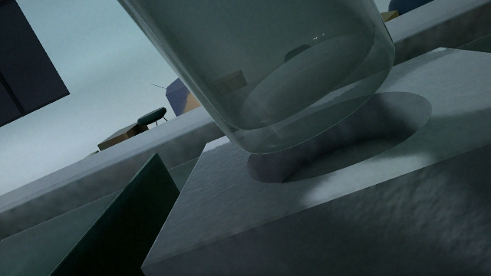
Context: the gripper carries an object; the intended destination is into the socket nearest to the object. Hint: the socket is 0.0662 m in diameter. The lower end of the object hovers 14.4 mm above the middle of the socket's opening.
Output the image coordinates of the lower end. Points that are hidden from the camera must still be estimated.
[308, 94]
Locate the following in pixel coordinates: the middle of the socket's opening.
[330, 131]
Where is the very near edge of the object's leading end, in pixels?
[327, 134]
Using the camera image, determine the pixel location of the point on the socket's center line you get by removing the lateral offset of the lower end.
[315, 95]
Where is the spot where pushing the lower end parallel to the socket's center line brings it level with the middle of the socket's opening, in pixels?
[322, 129]
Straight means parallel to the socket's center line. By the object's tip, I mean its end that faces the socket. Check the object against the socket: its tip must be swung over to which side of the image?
Left
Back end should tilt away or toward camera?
away
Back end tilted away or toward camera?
toward
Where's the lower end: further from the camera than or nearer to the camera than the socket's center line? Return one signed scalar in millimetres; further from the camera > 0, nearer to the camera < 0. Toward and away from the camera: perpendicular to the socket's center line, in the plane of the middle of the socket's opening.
6.0
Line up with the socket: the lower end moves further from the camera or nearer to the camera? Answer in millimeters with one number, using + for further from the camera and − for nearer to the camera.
-6.0
